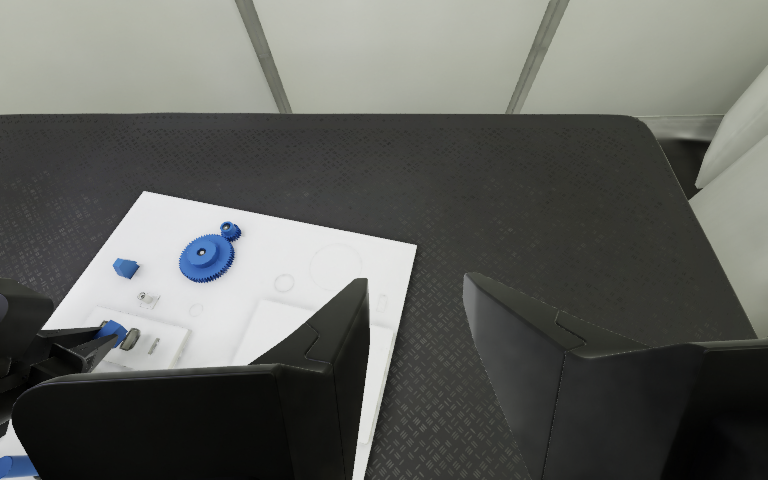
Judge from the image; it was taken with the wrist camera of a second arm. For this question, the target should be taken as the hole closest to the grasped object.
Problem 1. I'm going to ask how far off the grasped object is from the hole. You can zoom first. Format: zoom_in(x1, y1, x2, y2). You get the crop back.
zoom_in(70, 290, 170, 390)
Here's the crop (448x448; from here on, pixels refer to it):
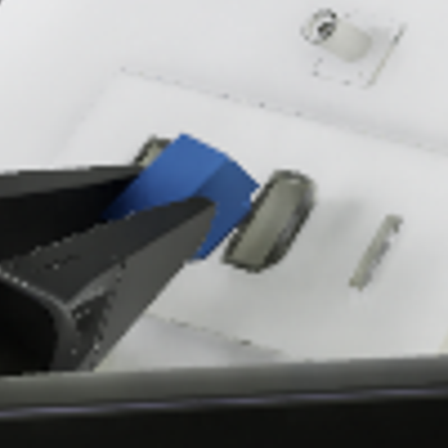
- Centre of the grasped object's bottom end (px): (214, 227)
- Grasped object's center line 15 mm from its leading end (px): (186, 203)
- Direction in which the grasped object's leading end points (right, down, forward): [-0.20, 0.57, 0.79]
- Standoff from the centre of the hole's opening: 15.9 mm
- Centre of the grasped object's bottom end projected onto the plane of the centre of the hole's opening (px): (260, 245)

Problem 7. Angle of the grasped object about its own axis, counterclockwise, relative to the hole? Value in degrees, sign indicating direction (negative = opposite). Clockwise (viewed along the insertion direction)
-9

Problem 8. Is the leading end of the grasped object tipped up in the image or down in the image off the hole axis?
Down

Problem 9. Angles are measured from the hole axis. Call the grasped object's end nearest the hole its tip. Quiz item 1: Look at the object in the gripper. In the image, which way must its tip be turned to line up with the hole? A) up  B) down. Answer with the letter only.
A

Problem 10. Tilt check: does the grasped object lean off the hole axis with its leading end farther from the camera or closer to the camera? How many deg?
11 degrees farther

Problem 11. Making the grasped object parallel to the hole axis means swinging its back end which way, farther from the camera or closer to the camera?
Farther

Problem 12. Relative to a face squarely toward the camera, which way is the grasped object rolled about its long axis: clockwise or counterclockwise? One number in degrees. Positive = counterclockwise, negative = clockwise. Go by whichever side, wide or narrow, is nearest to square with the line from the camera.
10
